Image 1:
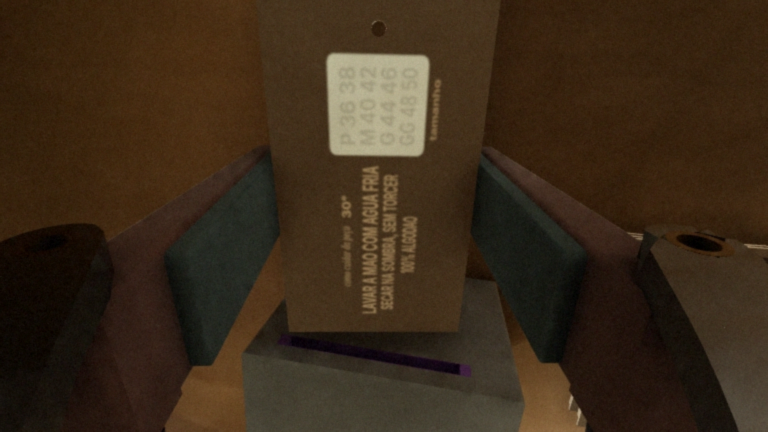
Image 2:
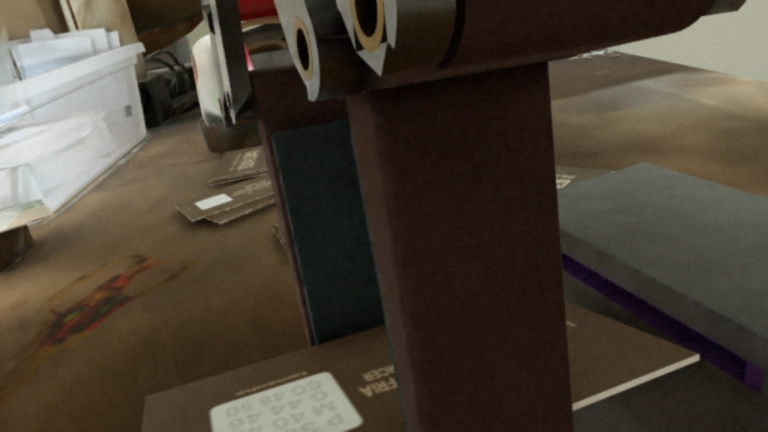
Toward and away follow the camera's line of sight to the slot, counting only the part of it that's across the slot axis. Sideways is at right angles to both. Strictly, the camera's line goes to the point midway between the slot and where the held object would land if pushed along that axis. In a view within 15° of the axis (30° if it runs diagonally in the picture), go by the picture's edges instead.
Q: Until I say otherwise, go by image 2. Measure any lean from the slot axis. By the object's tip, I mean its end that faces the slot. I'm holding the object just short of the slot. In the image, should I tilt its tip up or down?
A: Up
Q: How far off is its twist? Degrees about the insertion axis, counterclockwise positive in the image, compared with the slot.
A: +11
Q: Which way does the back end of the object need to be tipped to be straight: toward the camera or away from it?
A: The back end needs to be tipped away from the camera.
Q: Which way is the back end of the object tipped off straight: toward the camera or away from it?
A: The back end is tipped toward the camera.
